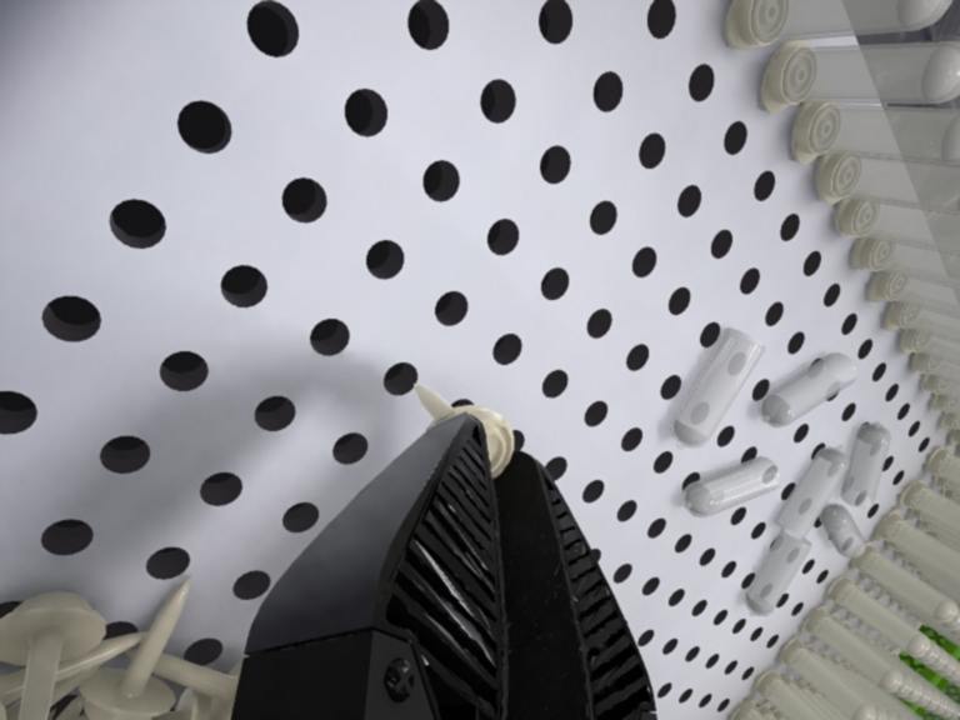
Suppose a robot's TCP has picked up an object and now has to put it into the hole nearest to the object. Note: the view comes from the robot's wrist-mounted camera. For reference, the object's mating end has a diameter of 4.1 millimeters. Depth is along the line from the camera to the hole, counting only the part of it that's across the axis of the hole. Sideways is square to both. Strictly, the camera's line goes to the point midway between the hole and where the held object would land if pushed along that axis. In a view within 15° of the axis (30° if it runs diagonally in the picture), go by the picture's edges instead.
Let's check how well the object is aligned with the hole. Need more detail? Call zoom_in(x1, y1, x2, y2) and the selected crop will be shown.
zoom_in(320, 330, 450, 460)
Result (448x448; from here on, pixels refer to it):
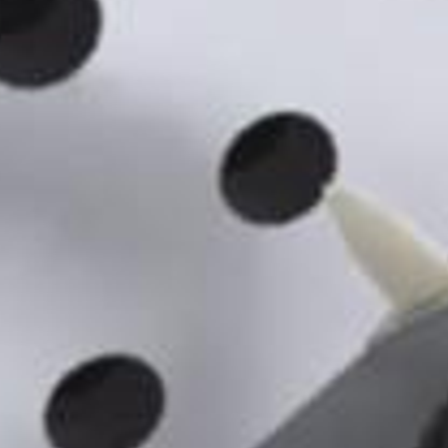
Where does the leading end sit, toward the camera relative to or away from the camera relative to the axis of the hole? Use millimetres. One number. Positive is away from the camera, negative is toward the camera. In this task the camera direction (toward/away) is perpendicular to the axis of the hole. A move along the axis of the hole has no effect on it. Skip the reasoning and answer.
-2.2
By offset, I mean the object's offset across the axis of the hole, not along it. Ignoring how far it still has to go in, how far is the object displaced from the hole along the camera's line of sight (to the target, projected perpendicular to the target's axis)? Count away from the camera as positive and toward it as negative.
-2.2 mm
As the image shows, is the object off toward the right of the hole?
Yes
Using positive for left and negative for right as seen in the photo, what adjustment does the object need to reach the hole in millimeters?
+1.8 mm
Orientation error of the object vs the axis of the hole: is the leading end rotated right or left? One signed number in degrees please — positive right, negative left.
-1
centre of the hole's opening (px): [278, 169]
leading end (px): [321, 183]
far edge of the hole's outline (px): [314, 208]
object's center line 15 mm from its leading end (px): [402, 267]
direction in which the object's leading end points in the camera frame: [-0.47, -0.37, 0.80]
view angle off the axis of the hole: 32°
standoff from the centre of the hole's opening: 9.2 mm
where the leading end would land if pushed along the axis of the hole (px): [279, 137]
